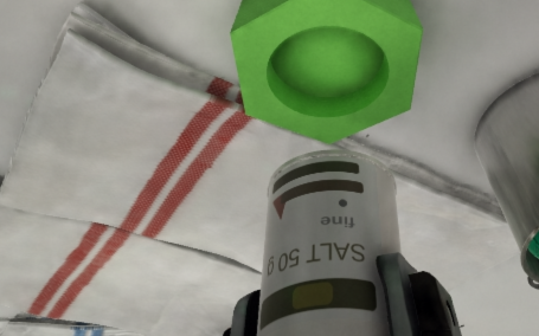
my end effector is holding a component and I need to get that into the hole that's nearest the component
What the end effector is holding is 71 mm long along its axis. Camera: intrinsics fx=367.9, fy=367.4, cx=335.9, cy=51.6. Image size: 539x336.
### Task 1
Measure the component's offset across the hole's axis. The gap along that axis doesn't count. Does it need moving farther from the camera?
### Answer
No.
